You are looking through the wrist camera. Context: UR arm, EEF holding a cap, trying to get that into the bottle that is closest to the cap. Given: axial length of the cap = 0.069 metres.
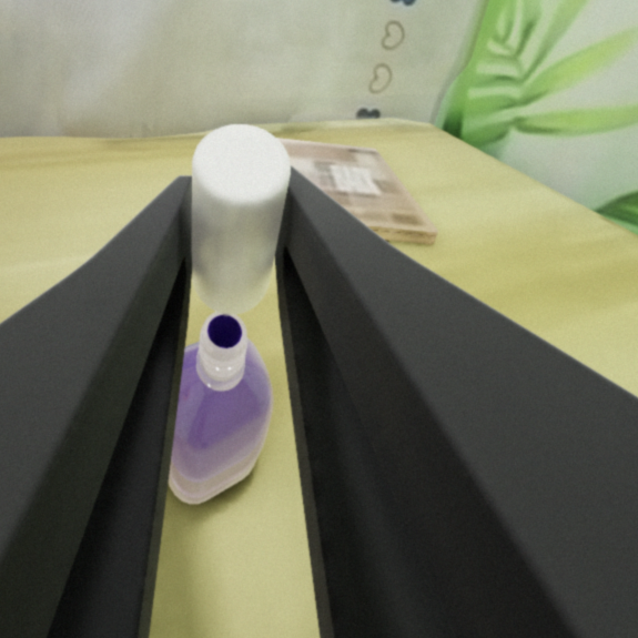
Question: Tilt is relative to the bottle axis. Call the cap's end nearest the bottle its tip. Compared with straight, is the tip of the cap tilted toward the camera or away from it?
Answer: The tip is tilted 24° away from the camera.
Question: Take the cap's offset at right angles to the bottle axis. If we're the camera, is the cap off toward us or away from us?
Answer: away from us
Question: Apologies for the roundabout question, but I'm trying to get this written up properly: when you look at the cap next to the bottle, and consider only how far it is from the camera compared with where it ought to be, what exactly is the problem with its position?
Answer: It's too far from the camera
